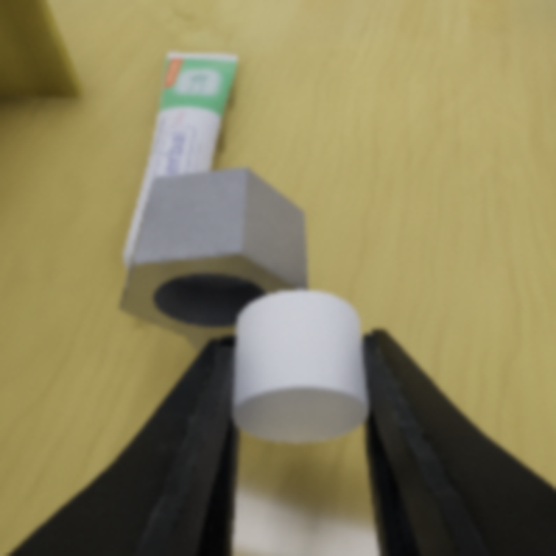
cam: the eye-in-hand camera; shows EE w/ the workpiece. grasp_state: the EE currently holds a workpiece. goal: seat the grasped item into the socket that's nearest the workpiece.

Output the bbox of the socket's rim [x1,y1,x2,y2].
[153, 273, 269, 327]
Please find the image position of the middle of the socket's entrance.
(212, 302)
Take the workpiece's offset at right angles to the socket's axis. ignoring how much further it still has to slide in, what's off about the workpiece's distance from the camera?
it's too close
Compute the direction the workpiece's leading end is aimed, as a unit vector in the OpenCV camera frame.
[-0.02, -0.65, 0.76]
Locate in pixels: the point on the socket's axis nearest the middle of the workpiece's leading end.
(207, 344)
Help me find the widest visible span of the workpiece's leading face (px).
123
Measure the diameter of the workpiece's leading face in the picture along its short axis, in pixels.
66
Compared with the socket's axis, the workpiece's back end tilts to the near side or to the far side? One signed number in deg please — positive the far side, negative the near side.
-7
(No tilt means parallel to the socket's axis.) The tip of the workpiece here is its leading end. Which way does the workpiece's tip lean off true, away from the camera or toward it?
Away
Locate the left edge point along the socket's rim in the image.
(153, 301)
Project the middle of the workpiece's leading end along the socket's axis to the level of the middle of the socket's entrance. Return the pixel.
(296, 282)
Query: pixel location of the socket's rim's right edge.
(269, 303)
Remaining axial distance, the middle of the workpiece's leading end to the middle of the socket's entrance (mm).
9.8 mm
